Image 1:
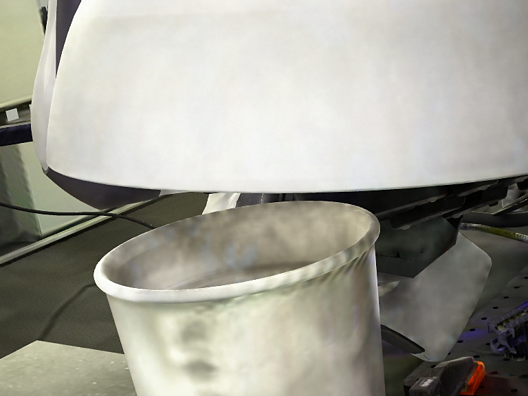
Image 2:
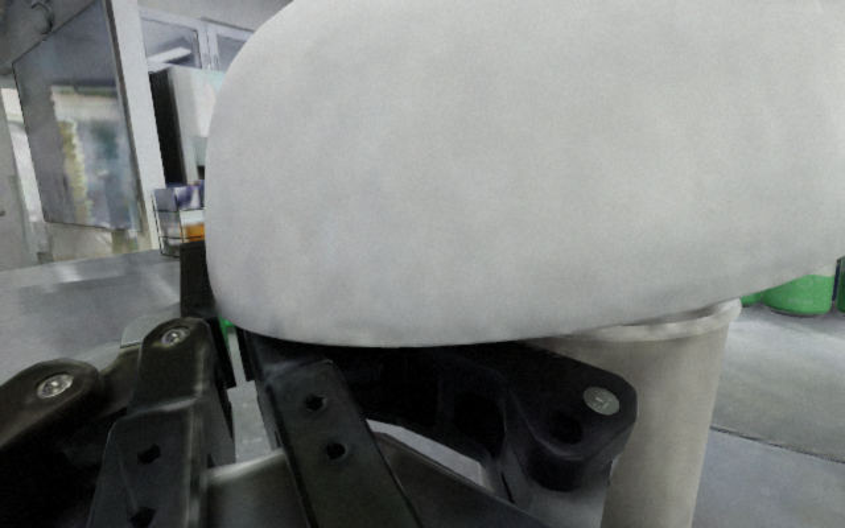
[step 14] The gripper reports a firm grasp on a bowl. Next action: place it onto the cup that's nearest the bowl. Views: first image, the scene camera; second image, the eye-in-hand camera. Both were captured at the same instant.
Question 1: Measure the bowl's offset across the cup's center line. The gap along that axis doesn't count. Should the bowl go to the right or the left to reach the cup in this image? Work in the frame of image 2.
The right

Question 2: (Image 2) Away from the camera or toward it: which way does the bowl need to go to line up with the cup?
away

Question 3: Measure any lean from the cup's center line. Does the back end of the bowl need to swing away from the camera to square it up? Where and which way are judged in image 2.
Yes

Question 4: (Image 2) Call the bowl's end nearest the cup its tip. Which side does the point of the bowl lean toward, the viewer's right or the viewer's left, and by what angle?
The viewer's right, 6°

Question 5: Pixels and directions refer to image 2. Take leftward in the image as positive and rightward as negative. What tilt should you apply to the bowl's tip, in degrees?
6°

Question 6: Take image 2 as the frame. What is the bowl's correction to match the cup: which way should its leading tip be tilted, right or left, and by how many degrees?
Left, 6 degrees
